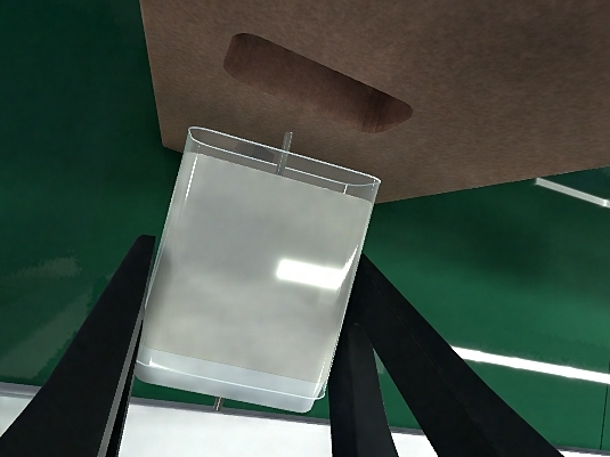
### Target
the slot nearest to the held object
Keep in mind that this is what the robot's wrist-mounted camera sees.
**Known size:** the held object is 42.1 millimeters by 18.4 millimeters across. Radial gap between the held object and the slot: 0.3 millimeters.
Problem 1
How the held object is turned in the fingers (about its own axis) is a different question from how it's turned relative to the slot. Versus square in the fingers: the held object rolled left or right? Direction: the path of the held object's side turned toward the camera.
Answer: Left
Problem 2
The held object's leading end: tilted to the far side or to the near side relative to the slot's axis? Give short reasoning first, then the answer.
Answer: If it were straight, the held object would be seen about 68° from end-on
It's seen about 75° from end-on
Its rear end leans 75 - 68 = 7° to the far side, so its leading end points to the near side
So: Near side
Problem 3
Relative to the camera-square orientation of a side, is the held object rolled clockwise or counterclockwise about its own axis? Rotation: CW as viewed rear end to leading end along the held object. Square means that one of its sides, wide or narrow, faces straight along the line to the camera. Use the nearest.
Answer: Clockwise
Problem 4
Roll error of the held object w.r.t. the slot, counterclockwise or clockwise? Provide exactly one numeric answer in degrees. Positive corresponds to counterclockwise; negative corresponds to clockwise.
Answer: 6
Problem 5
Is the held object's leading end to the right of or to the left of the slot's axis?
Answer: Left
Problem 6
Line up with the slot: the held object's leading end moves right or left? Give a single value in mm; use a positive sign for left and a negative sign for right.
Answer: -2.9
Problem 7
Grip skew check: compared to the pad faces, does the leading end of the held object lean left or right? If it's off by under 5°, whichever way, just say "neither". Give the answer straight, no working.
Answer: Right
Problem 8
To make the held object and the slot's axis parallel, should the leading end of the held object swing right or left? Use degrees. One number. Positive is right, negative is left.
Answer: 2
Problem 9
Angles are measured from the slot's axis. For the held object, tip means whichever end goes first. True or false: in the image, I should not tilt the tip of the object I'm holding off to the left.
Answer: True
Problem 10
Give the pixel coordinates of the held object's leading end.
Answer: [289, 132]
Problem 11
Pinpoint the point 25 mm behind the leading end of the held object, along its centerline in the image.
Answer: [261, 241]
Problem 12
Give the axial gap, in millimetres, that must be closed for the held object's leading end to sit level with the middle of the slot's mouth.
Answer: 10.8 mm
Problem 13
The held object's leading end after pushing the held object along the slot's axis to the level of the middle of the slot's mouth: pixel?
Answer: [303, 88]
